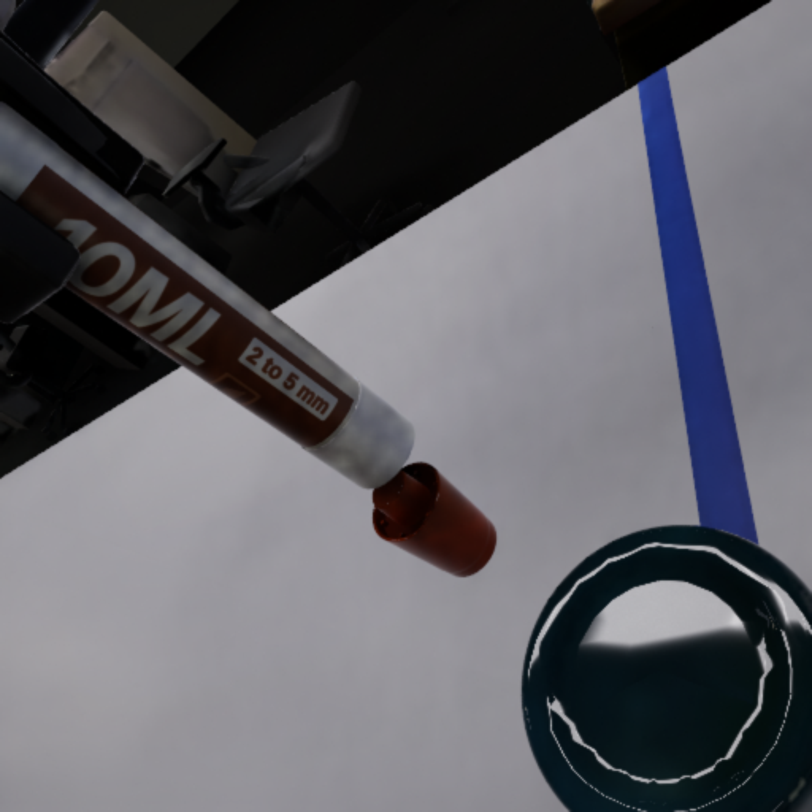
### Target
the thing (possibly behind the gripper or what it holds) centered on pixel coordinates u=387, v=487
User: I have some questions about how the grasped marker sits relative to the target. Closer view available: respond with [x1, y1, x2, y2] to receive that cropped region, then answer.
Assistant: [290, 340, 480, 530]
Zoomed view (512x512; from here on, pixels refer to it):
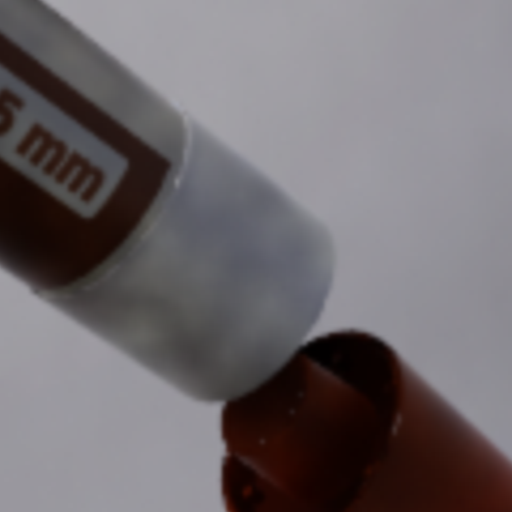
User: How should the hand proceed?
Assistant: Shift the grasped marker 5 mm down in the image and 8 mm toward the camera. Then push it straight on.
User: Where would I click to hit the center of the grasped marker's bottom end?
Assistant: [252, 305]
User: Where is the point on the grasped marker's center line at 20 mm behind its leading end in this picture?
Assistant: [68, 170]
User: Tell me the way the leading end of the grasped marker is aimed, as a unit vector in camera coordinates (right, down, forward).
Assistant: [0.66, 0.53, 0.54]
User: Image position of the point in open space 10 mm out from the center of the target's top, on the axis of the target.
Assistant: [171, 335]
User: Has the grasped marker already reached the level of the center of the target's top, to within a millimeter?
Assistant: yes
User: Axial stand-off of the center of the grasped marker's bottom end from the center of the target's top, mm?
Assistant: 0 mm
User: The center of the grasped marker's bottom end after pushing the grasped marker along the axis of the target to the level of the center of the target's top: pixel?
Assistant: [255, 307]
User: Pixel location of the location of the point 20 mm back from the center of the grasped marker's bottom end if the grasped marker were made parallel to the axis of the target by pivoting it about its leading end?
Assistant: [72, 170]
